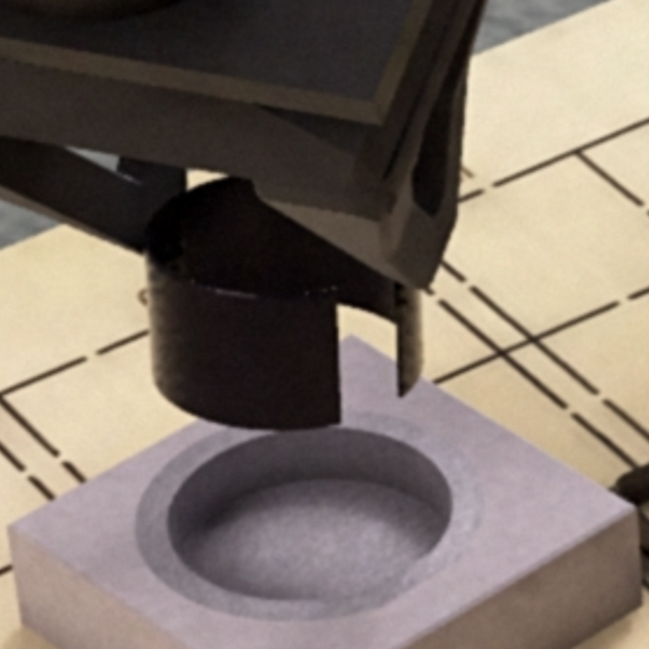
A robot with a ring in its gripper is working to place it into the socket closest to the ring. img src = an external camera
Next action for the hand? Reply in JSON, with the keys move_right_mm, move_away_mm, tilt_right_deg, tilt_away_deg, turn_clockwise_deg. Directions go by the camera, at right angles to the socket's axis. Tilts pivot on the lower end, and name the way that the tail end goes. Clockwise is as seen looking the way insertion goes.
{"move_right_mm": 0.9, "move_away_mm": -3.6, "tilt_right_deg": -3, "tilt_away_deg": -6, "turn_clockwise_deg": 0}
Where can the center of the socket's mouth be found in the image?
(309, 512)
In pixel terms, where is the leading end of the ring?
(287, 363)
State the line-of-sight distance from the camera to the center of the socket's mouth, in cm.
84.3 cm
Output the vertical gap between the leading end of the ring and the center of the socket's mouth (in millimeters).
27.2
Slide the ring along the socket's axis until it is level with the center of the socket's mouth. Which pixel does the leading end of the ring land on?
(302, 499)
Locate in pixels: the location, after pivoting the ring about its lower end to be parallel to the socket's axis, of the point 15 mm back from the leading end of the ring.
(278, 286)
